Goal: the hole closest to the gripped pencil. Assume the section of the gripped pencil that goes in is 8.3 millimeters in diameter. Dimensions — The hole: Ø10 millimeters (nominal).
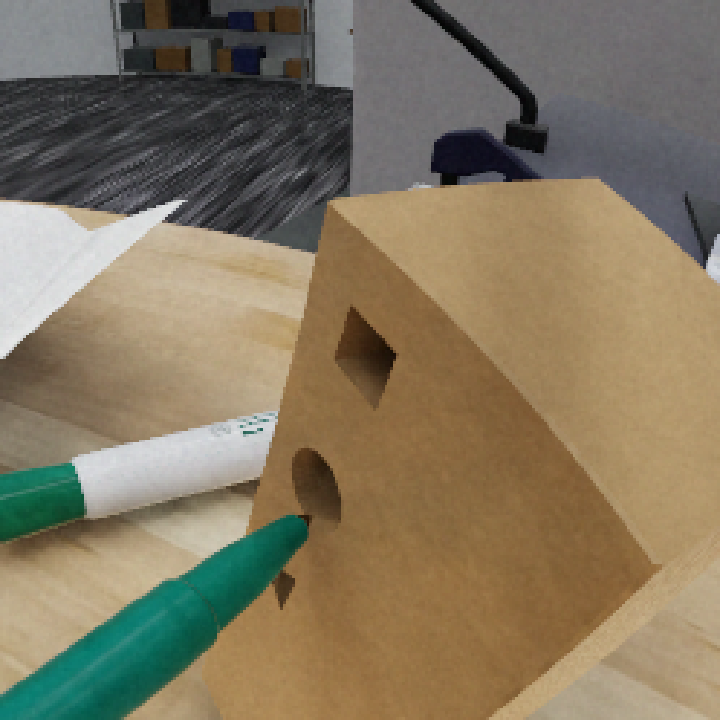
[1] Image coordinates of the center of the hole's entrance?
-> [315, 490]

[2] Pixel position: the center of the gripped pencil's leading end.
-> [312, 514]

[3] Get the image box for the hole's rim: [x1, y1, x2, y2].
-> [291, 447, 342, 533]

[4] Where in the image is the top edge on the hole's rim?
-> [300, 448]

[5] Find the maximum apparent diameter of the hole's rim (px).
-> 90 px

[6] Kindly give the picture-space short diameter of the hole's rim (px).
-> 43 px

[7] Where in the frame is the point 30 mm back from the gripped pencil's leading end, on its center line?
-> [124, 662]

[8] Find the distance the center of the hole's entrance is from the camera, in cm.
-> 8.2 cm

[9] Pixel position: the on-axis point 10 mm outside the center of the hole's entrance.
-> [239, 517]

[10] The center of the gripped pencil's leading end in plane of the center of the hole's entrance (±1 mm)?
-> yes

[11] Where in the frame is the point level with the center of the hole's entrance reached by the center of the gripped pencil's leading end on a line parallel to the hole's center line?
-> [313, 514]

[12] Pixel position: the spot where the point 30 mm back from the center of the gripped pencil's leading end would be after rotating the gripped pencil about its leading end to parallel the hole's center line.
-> [66, 602]

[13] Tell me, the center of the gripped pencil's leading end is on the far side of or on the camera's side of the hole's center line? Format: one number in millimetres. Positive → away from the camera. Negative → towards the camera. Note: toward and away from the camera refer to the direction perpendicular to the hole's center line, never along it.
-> +2.4

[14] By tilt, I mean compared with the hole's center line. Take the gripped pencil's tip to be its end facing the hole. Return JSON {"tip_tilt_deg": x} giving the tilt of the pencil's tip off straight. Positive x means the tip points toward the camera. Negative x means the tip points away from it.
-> {"tip_tilt_deg": -17}

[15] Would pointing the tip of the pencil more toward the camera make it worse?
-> No

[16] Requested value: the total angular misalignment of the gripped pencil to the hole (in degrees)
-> 22°
